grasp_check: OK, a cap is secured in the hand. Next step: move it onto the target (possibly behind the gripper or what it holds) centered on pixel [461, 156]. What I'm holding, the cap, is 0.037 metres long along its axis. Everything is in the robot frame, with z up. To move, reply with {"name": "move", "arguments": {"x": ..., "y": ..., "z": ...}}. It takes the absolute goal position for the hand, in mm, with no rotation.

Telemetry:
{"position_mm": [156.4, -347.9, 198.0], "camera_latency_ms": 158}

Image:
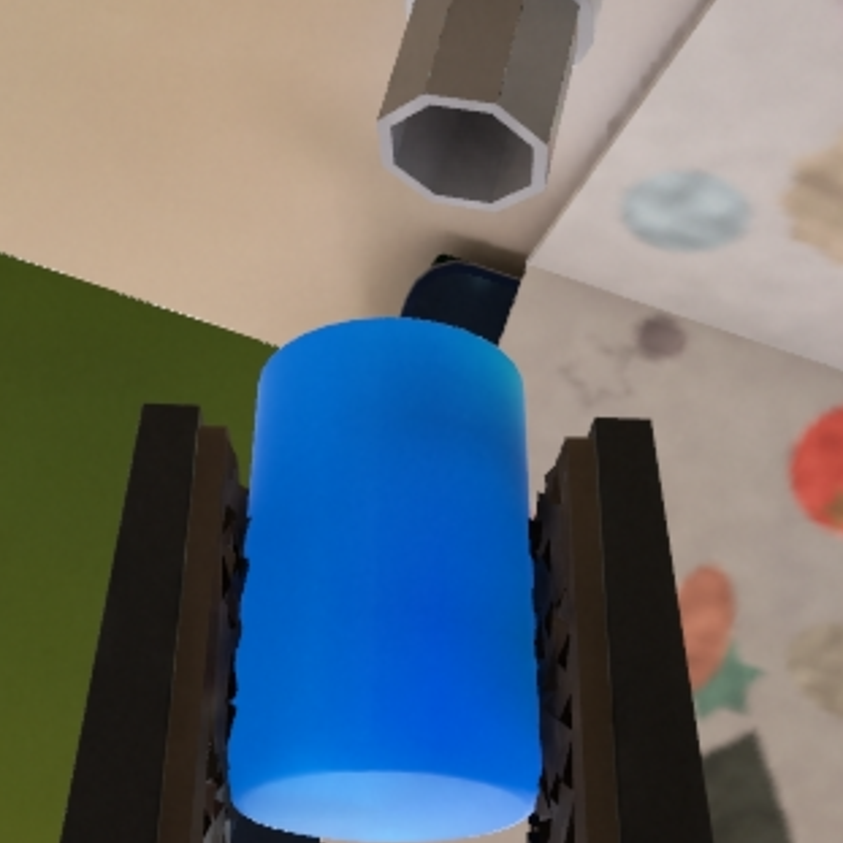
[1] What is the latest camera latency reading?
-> 158 ms
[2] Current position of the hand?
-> [156.4, -347.9, 198.0]
